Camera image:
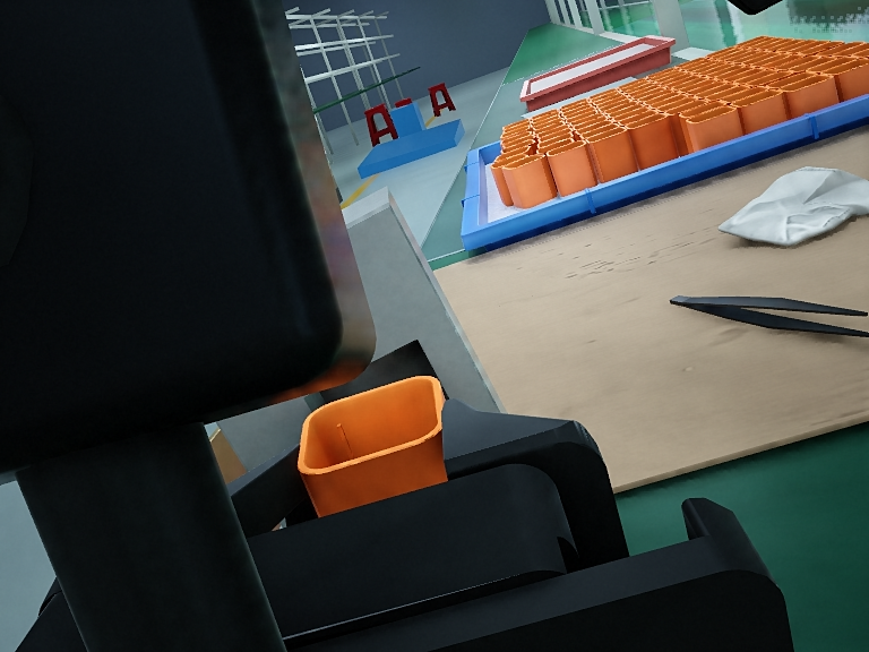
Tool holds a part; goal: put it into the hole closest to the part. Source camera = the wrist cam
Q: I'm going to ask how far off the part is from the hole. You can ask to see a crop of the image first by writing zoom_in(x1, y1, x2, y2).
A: zoom_in(270, 240, 590, 560)
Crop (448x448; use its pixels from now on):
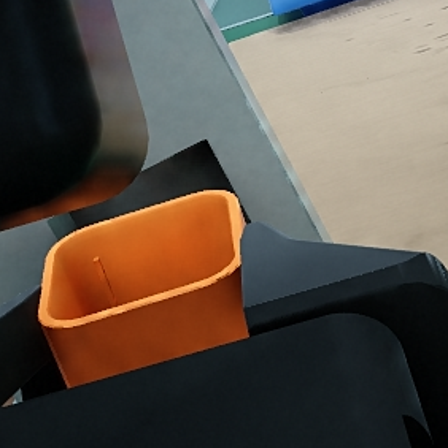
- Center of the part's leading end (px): [174, 298]
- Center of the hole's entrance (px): [172, 261]
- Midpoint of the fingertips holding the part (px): [159, 289]
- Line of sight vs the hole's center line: 22°
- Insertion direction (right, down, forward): [-0.06, -0.26, 0.96]

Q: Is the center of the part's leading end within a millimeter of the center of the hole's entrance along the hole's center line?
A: No
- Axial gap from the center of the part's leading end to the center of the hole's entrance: 22.1 mm
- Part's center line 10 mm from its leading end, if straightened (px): [175, 323]
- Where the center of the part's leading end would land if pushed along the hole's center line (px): [171, 250]

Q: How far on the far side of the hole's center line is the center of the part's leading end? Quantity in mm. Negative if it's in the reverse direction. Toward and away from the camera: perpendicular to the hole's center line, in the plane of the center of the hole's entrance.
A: -2.1

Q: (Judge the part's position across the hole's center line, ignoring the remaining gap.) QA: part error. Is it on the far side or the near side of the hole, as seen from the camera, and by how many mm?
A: Near side, 2.1 mm

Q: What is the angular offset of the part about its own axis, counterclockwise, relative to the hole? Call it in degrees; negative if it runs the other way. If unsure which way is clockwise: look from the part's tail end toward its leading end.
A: -10

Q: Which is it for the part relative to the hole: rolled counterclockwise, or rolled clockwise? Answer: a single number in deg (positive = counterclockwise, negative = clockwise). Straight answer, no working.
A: -10

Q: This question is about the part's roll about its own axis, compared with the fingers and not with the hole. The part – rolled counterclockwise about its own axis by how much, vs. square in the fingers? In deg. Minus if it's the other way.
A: +1

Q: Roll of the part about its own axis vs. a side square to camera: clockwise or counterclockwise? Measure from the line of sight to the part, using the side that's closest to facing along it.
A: Counterclockwise

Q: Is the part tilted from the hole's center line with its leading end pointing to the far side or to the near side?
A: Near side
